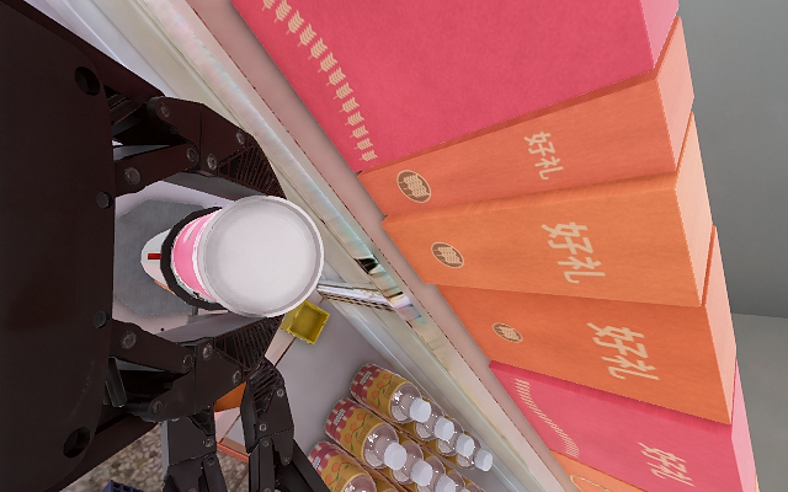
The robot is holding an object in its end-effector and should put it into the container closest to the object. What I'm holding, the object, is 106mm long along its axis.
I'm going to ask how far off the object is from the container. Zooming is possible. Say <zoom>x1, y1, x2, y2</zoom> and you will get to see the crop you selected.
<zoom>140, 150, 330, 340</zoom>
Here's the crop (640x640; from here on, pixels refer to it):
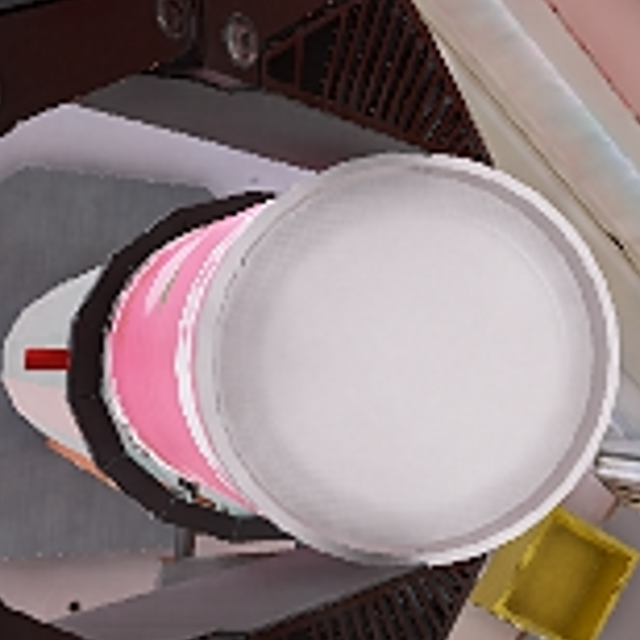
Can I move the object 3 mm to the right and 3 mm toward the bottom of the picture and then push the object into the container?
Yes. It's already straight, so go ahead.
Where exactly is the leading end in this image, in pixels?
(267, 355)
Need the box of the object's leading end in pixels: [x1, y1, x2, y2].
[104, 217, 408, 493]
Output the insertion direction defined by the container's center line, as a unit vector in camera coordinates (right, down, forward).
[-0.64, 0.02, 0.77]
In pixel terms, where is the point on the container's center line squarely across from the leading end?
(281, 366)
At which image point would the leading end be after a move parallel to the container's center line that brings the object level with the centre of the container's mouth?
(266, 355)
